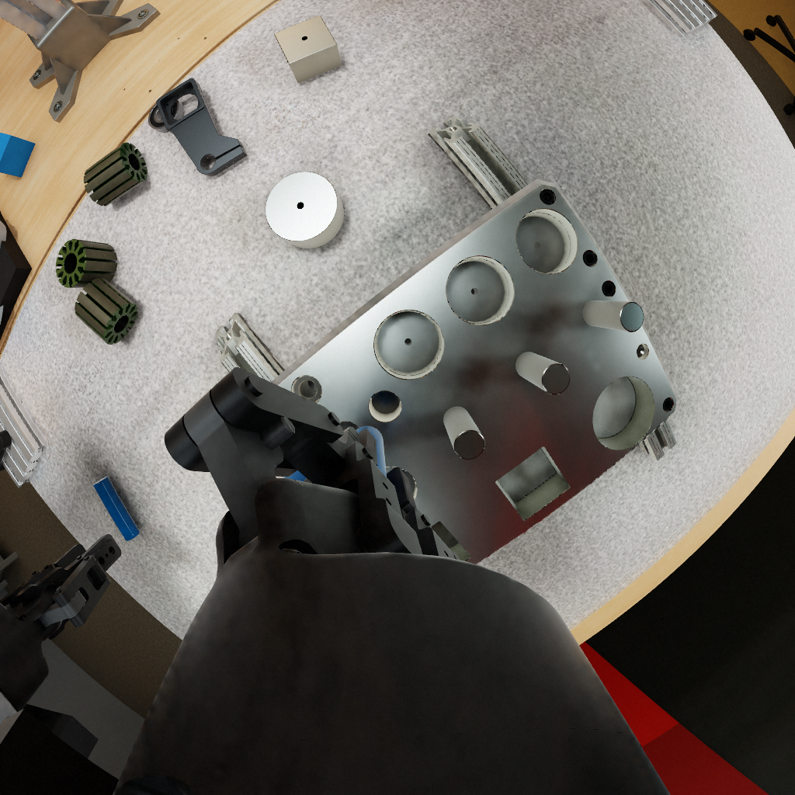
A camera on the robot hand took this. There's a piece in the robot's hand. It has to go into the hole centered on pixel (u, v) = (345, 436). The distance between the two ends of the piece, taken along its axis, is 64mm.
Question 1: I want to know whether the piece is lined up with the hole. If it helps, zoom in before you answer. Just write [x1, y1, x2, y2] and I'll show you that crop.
[300, 380, 420, 500]
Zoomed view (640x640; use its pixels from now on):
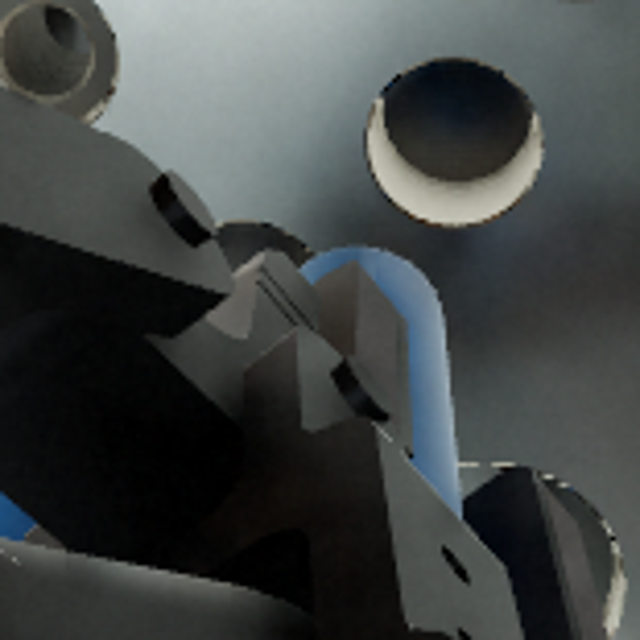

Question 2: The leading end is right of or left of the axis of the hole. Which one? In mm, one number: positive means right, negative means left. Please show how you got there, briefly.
Leading end at (358, 325), hole at (245, 302)
Gap along the axis ≈ 10.2 mm
Pushed straight in, it lands at (365, 295)
Its miss has a component of 112.5 px right
Scale that way ≈ 9.01 px/mm
Offset = 112.5 / 9.01 = 12.5 mm
So: +12.5

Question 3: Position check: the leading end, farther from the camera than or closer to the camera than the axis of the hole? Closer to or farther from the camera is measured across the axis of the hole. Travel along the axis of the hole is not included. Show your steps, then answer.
Leading end at (358, 325), hole at (245, 302)
Gap along the axis ≈ 10.2 mm
Pushed straight in, it lands at (365, 295)
Its miss has a component of 43.3 px closer to the camera
Scale that way ≈ 8.48 px/mm
Offset = 43.3 / 8.48 = 5.1 mm
So: closer
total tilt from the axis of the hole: 4 degrees
